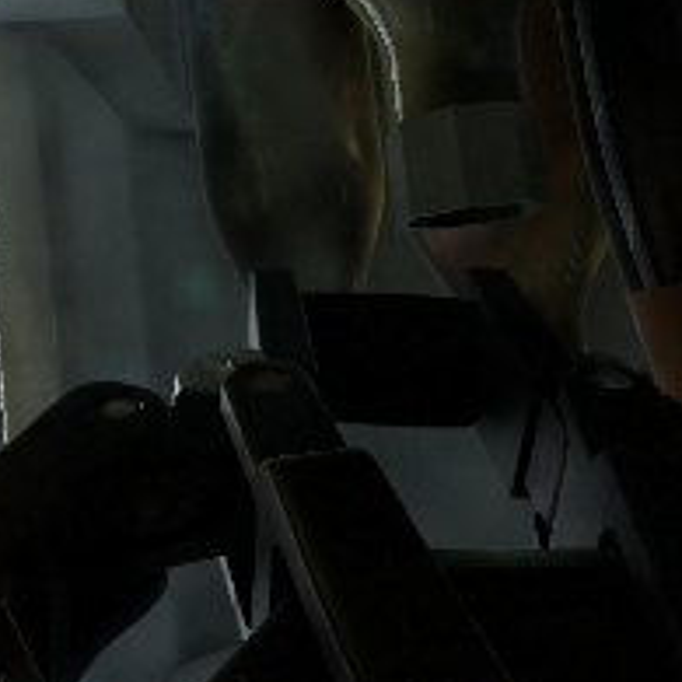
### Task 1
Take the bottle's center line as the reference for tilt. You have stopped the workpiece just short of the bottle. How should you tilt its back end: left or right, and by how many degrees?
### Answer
Right, 10°

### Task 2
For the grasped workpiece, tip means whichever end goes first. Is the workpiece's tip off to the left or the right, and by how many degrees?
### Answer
The right, 10°

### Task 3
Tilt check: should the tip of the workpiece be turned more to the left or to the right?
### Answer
left

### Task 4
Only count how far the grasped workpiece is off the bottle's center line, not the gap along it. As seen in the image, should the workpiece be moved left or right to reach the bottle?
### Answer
Right

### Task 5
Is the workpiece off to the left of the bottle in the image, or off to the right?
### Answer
It's off to the left.

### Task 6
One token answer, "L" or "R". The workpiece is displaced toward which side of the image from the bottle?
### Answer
L
